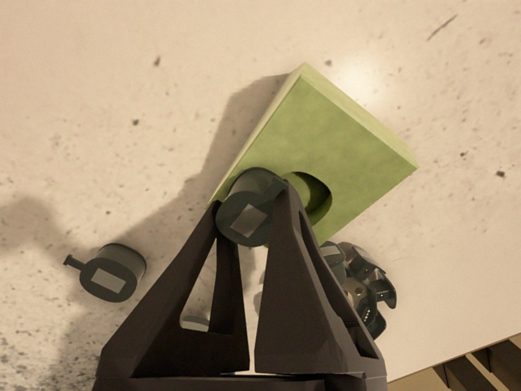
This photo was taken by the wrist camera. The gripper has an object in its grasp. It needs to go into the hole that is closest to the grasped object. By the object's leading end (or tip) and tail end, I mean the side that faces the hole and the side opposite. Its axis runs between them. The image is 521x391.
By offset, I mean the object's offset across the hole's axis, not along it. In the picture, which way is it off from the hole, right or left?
left
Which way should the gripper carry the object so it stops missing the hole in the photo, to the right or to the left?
It should carry it to the right.
